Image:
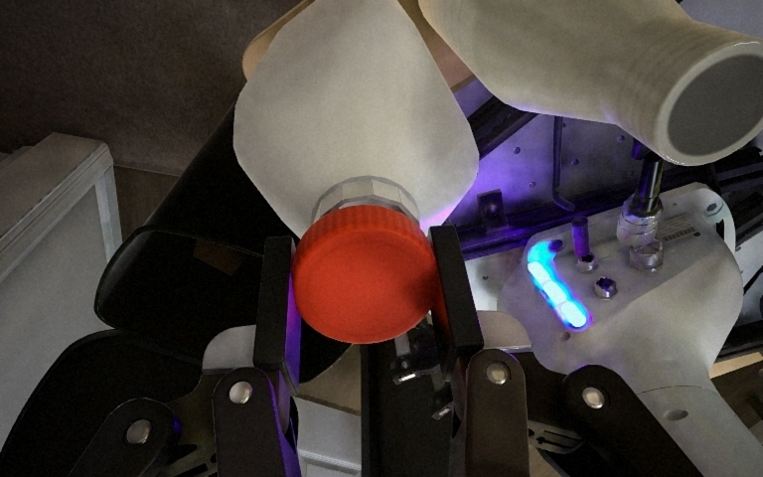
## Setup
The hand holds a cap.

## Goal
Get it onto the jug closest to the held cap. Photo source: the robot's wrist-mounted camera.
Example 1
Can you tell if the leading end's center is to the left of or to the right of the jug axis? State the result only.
left
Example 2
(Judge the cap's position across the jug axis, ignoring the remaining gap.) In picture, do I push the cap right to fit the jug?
Yes
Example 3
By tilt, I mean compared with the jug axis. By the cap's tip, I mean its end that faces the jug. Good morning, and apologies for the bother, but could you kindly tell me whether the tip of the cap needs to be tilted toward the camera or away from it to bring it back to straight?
Toward
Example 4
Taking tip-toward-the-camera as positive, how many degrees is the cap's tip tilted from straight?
-5 degrees
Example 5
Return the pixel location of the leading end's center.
(363, 264)
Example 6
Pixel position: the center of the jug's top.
(367, 242)
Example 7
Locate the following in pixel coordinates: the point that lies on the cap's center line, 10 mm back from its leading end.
(365, 284)
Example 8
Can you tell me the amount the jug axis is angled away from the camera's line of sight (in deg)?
37°
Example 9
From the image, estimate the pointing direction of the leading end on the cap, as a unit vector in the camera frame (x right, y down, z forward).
[-0.08, -0.51, 0.86]
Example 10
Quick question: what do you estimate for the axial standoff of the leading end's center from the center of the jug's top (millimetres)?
10 mm
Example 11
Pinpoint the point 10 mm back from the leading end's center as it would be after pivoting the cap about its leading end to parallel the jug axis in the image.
(365, 287)
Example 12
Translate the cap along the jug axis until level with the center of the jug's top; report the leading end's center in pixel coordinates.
(362, 243)
